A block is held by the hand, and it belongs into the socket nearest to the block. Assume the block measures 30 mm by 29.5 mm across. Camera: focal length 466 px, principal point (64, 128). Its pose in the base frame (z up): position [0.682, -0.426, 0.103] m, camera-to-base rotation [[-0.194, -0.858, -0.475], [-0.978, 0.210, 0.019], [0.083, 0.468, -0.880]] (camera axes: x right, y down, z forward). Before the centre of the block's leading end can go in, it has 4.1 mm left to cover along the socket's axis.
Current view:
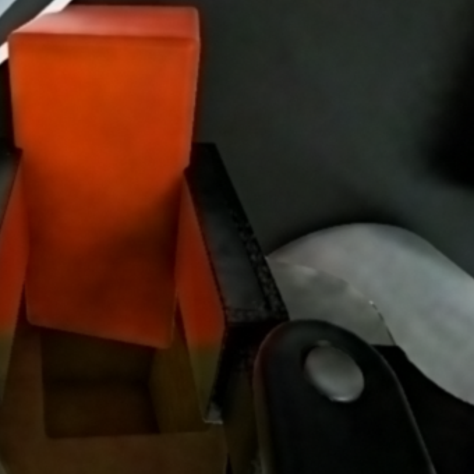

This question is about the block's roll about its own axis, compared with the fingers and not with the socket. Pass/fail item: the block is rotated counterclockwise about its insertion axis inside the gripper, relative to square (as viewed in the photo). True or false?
False
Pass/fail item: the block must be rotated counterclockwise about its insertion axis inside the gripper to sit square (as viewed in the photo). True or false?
True
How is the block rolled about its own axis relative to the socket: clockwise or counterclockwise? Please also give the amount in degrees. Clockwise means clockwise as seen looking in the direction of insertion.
Clockwise, 19°
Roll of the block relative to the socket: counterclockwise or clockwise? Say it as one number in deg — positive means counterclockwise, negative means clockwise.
-19
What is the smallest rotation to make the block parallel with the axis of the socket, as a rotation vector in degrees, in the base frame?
[-1, -4, -5]
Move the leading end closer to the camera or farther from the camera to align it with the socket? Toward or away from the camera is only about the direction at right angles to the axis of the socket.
Closer
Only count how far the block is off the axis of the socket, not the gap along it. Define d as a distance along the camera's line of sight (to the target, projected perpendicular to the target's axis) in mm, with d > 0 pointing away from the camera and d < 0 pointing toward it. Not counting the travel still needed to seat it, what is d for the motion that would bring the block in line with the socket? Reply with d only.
-14.0
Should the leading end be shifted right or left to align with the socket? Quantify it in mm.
Right, 3.9 mm
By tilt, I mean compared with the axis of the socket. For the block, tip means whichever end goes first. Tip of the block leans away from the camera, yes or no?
No
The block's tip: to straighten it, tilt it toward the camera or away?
Away, by 3°.
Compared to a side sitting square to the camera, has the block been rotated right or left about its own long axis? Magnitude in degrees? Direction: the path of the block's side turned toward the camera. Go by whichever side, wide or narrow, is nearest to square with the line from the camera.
Left, 9°
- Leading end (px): (108, 287)
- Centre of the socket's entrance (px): (115, 356)
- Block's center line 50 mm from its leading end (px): (111, 78)
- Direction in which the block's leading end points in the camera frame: [0.02, 0.92, 0.40]
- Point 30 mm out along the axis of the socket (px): (134, 244)
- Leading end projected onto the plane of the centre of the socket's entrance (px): (106, 300)
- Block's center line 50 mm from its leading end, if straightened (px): (138, 85)
